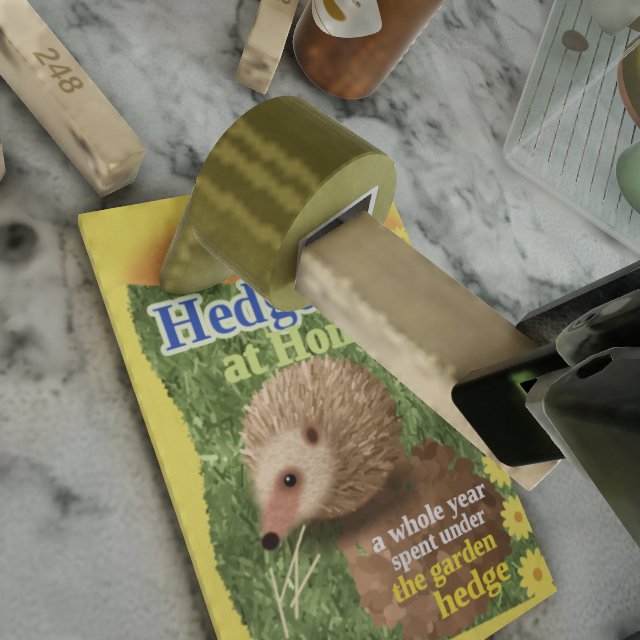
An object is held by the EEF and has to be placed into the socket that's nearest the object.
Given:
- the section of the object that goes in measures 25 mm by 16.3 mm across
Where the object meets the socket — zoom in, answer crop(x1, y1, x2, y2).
crop(230, 100, 550, 420)
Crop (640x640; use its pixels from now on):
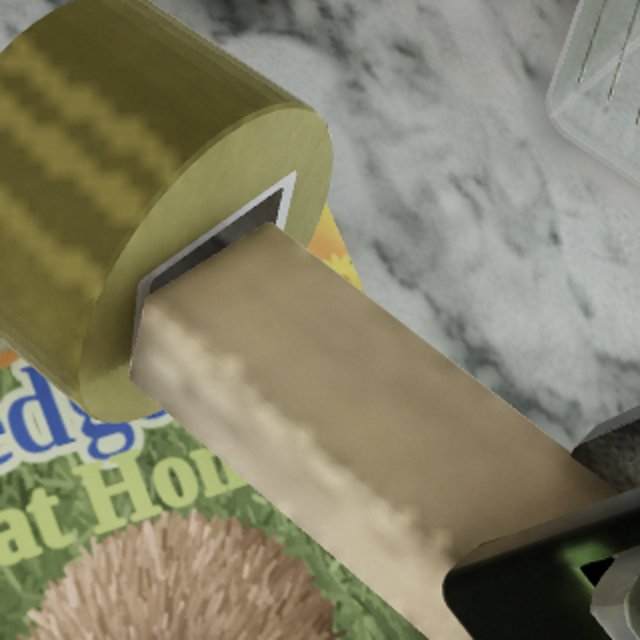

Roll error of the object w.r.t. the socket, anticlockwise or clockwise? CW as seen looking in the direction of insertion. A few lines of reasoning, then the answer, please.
Across its leading end, its midline runs from (133, 337) to (256, 262)
Matched to the socket, that would run from (132, 344) to (258, 255)
So it's rolled about 6° clockwise
Final answer: clockwise

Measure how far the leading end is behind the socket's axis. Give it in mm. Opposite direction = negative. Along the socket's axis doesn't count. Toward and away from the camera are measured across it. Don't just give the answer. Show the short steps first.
Leading end at (197, 298), socket at (212, 275)
Gap along the axis ≈ 2.4 mm
Pushed straight in, it lands at (184, 288)
Its miss has a component of 14.4 px toward the viewer
Scale that way ≈ 3.05 px/mm
Offset = 14.4 / 3.05 = 4.7 mm
Final answer: -4.7

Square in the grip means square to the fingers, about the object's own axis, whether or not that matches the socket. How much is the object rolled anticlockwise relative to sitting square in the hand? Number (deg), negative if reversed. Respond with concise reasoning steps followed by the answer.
Across its leading end, its midline runs from (133, 337) to (256, 262)
Square in the fingers, that would run from (133, 338) to (257, 261)
So it's rolled about 1° clockwise
Final answer: -1

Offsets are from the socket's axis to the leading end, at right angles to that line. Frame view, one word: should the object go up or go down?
up

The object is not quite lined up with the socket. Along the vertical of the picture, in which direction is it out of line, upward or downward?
Downward

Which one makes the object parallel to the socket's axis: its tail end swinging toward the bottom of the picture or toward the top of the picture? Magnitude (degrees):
0°

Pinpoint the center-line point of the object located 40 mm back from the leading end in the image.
(431, 481)

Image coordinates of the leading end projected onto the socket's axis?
(225, 284)

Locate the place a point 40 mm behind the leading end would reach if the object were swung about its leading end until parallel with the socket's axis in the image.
(433, 479)

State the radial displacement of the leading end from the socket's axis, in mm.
6.0 mm
